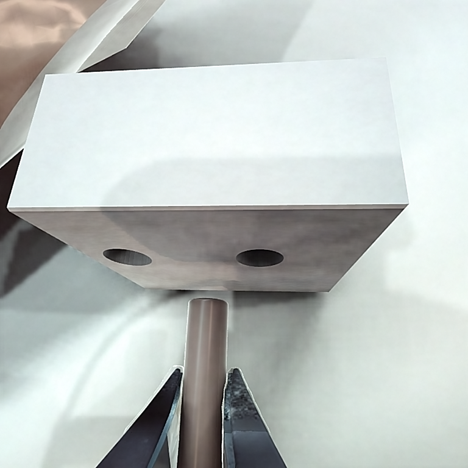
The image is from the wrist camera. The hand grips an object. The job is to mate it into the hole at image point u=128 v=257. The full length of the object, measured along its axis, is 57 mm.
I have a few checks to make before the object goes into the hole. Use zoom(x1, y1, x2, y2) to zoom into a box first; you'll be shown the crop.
zoom(60, 178, 350, 468)
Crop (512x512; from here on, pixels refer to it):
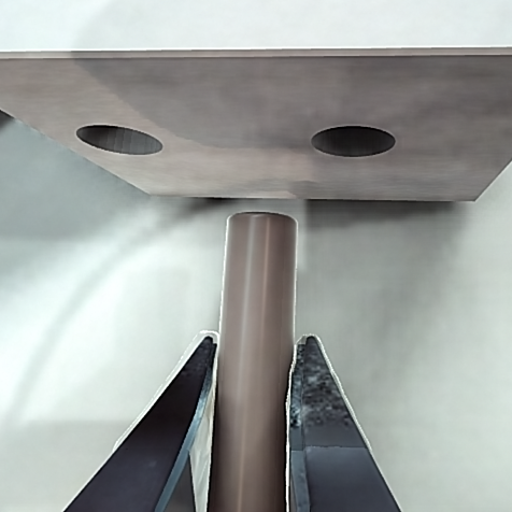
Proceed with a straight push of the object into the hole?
No. Move the object 25 mm left. Then guide it straight in.
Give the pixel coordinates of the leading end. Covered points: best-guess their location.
(262, 218)
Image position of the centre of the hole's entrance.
(120, 141)
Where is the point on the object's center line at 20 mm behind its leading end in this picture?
(256, 344)
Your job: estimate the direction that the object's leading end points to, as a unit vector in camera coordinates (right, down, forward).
[0.02, -0.94, 0.34]
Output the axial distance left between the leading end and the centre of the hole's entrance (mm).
12
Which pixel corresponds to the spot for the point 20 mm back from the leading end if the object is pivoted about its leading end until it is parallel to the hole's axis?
(255, 344)
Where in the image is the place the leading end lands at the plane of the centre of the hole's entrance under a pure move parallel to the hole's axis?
(266, 153)
